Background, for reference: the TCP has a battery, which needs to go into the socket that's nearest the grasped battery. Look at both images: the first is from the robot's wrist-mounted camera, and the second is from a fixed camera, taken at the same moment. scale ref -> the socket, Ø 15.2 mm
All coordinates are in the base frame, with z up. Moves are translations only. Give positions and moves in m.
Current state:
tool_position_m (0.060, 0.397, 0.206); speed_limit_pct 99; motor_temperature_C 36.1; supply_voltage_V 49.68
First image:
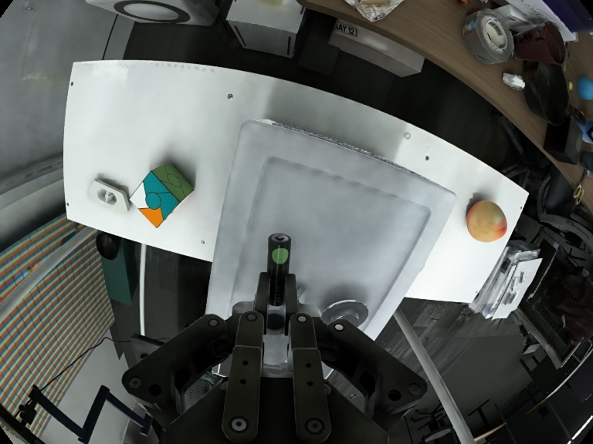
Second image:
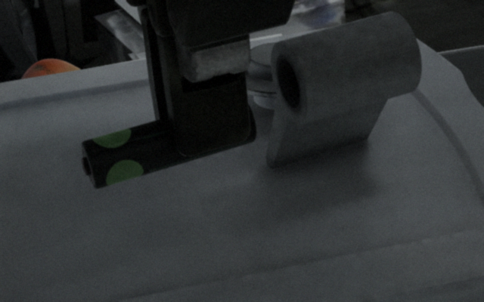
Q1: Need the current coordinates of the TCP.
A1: (0.060, 0.397, 0.206)
